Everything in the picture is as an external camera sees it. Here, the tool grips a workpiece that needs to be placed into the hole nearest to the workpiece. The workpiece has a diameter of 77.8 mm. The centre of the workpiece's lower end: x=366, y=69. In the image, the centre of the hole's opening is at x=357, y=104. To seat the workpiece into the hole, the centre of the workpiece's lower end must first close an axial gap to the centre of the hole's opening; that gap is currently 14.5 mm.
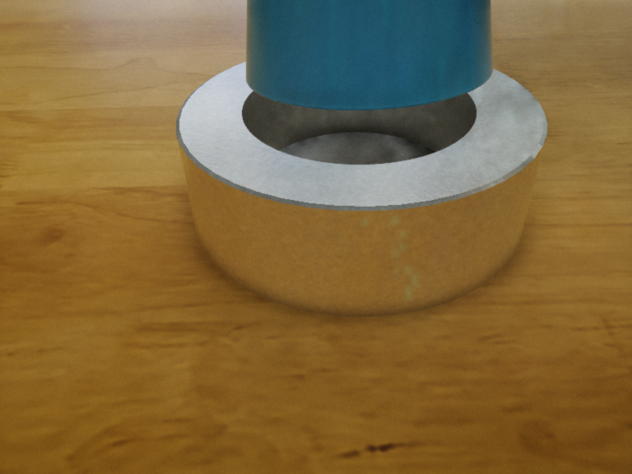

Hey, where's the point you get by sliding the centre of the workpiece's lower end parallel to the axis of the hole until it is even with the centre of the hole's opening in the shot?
x=365, y=110

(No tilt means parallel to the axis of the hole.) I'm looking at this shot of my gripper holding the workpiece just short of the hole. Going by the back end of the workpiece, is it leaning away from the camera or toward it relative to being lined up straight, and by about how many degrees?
Away from the camera, 5.9°

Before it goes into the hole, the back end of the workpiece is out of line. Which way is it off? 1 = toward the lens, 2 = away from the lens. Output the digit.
2

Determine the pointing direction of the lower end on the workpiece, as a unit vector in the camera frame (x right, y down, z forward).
[0.06, 0.84, 0.53]

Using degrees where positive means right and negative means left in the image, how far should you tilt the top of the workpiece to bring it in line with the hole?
2.2°

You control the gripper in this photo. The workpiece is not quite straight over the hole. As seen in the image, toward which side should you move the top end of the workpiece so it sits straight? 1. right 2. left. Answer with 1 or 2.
1

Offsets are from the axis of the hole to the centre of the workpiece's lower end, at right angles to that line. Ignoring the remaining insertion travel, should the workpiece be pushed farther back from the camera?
Yes.

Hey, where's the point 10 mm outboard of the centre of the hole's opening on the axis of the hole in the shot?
x=358, y=76

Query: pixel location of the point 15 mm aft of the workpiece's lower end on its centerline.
x=366, y=20

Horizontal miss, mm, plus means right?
2.8 mm

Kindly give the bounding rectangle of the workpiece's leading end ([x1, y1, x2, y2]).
[246, 40, 491, 111]

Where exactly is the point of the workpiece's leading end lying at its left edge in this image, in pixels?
x=248, y=73
